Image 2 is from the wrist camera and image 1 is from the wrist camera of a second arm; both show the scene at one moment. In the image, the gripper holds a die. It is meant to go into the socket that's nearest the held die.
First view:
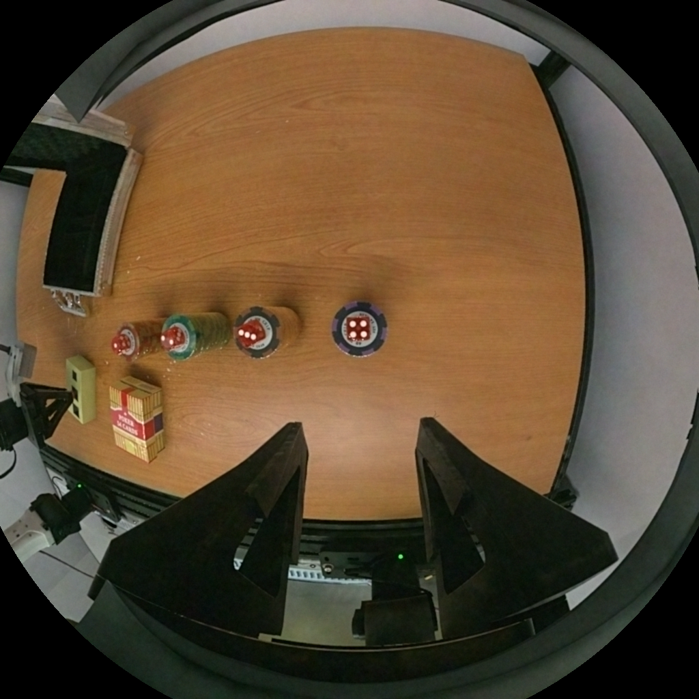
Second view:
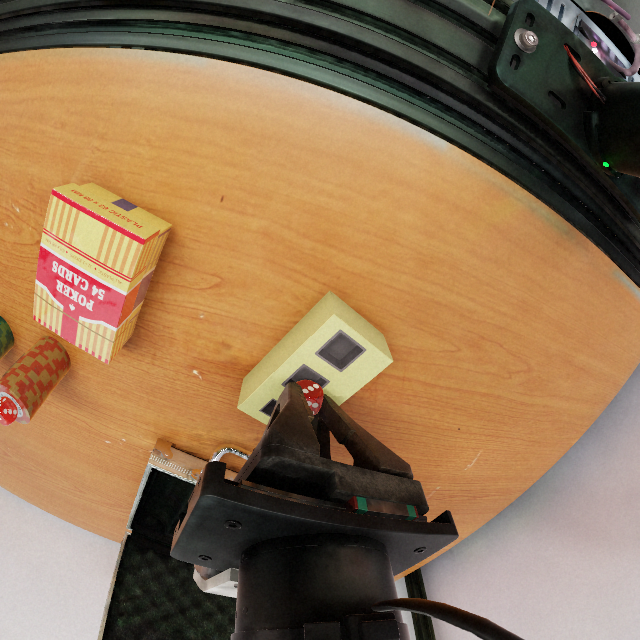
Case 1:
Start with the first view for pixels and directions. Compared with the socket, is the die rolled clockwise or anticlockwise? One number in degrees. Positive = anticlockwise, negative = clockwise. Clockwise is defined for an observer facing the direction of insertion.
21
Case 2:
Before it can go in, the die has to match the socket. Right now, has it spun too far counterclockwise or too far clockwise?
counterclockwise
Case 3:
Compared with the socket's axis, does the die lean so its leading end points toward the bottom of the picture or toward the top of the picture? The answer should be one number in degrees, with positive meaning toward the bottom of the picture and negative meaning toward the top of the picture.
-2
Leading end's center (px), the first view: (72, 394)
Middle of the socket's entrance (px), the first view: (74, 393)
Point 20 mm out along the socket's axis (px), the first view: (65, 397)
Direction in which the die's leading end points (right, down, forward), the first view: [0.05, -0.19, 0.98]
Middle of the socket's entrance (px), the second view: (305, 383)
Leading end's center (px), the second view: (305, 389)
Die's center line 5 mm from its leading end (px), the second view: (305, 395)
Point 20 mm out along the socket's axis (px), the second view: (306, 405)
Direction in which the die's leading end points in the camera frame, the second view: [-0.07, -0.47, 0.88]
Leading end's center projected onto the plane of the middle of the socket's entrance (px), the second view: (305, 383)
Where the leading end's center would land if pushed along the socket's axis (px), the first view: (74, 393)
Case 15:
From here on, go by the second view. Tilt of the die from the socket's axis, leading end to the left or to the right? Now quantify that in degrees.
Left, 1 degree
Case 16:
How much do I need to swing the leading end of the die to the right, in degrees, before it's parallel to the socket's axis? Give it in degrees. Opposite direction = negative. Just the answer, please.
1
